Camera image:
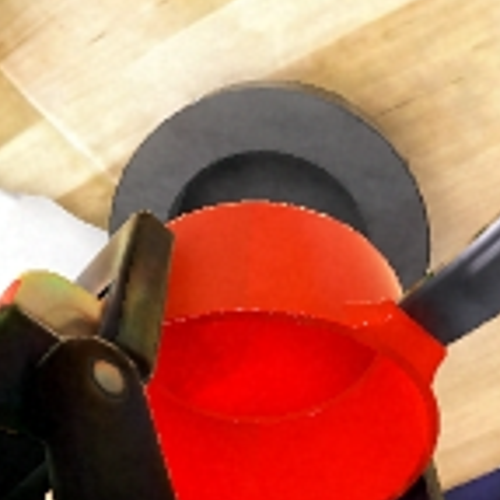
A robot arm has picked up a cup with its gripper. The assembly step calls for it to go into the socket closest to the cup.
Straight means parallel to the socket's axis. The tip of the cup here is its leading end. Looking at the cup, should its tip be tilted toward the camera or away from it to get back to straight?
away
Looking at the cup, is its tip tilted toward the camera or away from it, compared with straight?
toward
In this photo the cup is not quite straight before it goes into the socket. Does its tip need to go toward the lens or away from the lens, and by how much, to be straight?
Away from the lens, 11°
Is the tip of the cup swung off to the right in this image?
No.
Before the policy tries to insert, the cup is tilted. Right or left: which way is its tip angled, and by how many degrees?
Left, 10 degrees
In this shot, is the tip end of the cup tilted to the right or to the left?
It's tilted to the left.
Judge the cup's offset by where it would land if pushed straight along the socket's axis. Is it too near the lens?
Yes
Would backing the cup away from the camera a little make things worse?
No
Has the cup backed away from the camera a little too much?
No
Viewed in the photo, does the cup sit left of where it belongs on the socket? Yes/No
No
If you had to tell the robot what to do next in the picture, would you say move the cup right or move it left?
I'd say move it left.
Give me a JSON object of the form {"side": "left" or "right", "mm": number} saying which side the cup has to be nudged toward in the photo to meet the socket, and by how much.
{"side": "left", "mm": 2.9}
